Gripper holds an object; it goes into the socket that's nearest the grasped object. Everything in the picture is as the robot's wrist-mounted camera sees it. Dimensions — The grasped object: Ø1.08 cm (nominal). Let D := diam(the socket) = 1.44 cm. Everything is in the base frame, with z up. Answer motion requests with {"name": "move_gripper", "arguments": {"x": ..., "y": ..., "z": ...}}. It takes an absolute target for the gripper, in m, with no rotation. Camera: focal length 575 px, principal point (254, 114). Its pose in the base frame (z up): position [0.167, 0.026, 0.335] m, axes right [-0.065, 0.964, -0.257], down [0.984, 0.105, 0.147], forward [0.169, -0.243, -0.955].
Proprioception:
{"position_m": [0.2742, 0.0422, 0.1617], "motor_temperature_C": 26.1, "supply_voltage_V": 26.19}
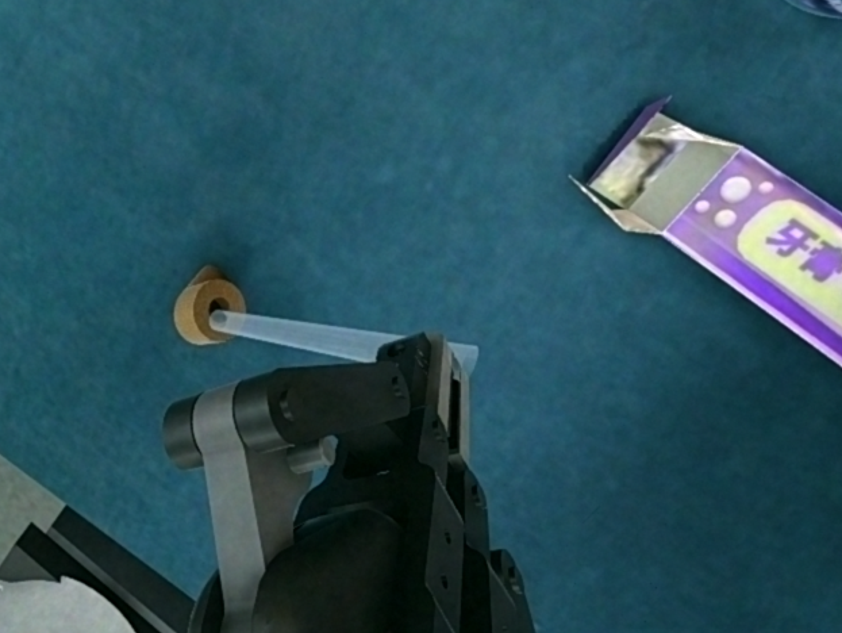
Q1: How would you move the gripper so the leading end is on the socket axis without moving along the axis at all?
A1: {"name": "move_gripper", "arguments": {"x": 0.2699, "y": 0.0454, "z": 0.1543}}

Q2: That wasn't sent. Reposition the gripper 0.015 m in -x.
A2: {"name": "move_gripper", "arguments": {"x": 0.2592, "y": 0.0422, "z": 0.1617}}
